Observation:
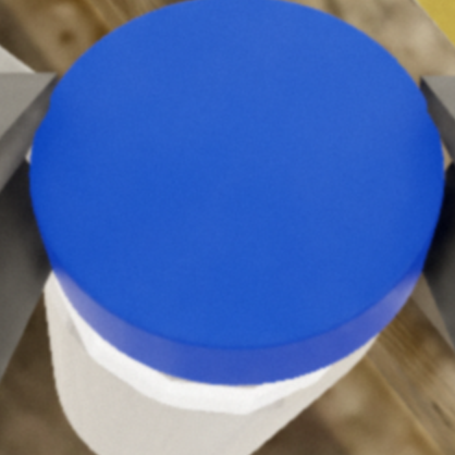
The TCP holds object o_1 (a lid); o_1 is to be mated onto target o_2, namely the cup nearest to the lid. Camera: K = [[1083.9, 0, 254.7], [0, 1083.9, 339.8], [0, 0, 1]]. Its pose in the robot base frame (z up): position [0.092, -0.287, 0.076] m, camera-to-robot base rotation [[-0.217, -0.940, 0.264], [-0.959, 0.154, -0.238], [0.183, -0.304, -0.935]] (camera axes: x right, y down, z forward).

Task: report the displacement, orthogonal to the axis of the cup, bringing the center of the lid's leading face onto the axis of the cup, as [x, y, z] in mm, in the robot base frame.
[-2.3, 1.6, 0.0]
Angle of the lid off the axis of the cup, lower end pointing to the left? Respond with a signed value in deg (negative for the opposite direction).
-11
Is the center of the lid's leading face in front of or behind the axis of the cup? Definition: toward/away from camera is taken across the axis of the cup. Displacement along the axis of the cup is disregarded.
Behind
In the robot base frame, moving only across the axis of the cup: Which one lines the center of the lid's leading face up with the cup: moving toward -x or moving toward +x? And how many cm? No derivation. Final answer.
-x, 0.2 cm
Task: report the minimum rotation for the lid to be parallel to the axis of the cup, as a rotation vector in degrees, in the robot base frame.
[8, -8, 0]
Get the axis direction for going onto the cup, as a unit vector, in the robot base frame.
[0.00, 0.00, -1.00]
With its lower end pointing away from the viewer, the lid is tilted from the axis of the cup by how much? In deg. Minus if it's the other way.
-2
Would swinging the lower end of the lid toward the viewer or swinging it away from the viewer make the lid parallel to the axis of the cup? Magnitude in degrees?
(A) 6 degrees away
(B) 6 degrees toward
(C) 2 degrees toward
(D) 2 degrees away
D
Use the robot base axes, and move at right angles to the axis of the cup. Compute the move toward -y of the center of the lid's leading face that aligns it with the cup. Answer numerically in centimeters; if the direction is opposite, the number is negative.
-0.2
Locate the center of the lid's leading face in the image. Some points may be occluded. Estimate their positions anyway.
(237, 205)
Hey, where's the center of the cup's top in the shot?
(221, 244)
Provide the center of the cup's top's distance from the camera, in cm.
13.2 cm
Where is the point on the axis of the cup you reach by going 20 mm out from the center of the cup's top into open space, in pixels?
(250, 169)
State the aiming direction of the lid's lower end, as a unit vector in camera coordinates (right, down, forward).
[-0.01, 0.40, 0.92]
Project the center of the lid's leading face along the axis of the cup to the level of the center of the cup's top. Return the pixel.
(229, 225)
